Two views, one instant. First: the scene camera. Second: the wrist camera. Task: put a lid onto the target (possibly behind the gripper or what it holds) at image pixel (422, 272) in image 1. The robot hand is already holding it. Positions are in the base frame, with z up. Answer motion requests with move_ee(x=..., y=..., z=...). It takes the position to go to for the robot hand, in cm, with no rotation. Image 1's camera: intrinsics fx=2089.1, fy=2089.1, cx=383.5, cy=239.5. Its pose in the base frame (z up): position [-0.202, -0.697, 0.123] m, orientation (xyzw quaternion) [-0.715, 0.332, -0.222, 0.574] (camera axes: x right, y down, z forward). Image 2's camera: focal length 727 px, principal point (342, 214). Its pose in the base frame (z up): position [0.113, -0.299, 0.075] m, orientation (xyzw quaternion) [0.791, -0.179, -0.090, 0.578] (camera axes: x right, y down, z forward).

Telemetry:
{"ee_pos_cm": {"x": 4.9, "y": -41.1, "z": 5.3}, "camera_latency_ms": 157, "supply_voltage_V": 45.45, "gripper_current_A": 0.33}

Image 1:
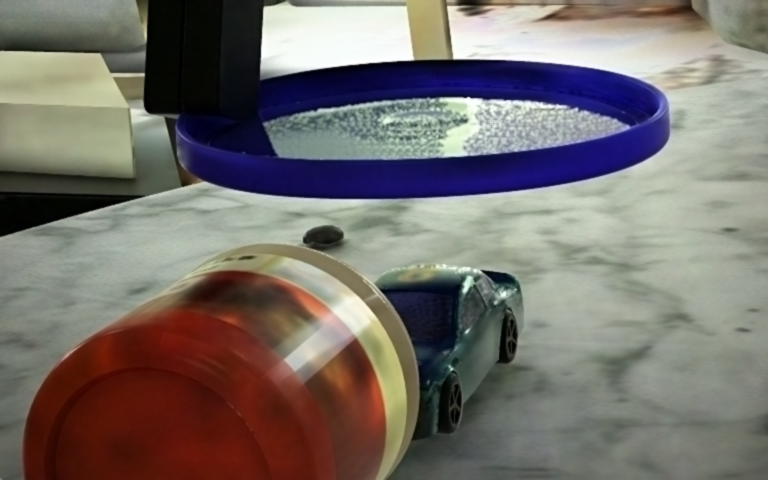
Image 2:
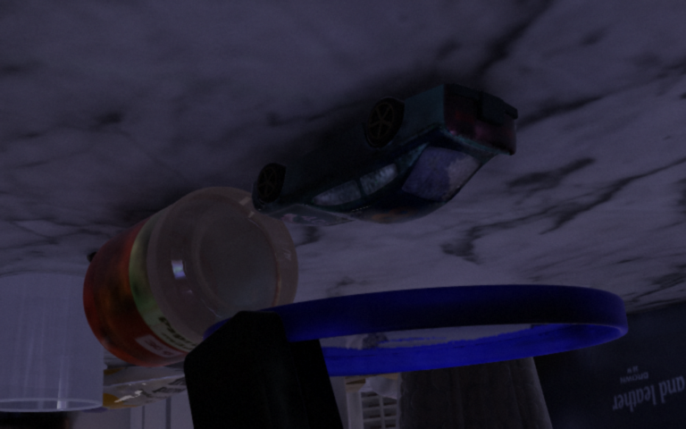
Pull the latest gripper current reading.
0.33 A
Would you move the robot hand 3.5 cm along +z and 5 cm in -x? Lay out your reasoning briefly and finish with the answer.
Now at {"x": 4.9, "y": -41.1, "z": 5.3}
Move by {"x": -5.0, "y": 0.0, "z": 3.5}
x: 4.9 - 5.0 = -0.1
y: -41.1 + 0.0 = -41.1
z: 5.3 + 3.5 = 8.8
So: move_ee(x=-0.1, y=-41.1, z=8.8)
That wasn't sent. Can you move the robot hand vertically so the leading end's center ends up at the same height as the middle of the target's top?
move_ee(x=4.9, y=-41.1, z=2.9)
